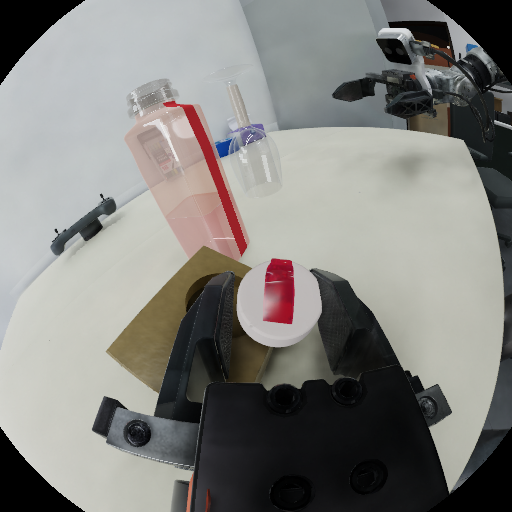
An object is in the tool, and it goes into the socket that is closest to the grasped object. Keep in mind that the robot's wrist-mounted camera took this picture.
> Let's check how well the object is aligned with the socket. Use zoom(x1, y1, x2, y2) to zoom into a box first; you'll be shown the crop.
zoom(160, 180, 420, 440)
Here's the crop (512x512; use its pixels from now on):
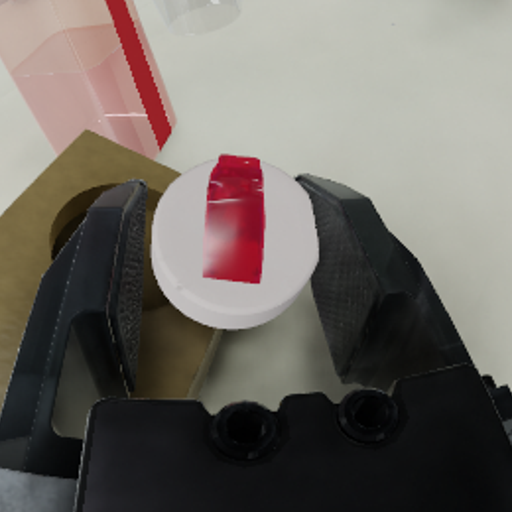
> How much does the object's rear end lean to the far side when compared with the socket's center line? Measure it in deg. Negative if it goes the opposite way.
-17.1
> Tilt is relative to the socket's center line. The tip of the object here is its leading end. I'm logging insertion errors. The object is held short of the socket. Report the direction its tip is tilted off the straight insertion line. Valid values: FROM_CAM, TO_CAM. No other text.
FROM_CAM
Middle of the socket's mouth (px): (127, 241)
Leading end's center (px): (232, 249)
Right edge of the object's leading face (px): (309, 271)
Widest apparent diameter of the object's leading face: 159 px
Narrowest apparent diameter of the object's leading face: 149 px
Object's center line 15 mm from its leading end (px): (239, 227)
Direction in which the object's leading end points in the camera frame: [-0.01, 0.54, 0.84]
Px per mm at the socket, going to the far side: 3.1
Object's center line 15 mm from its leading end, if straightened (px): (252, 213)
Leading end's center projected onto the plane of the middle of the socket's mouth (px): (221, 269)
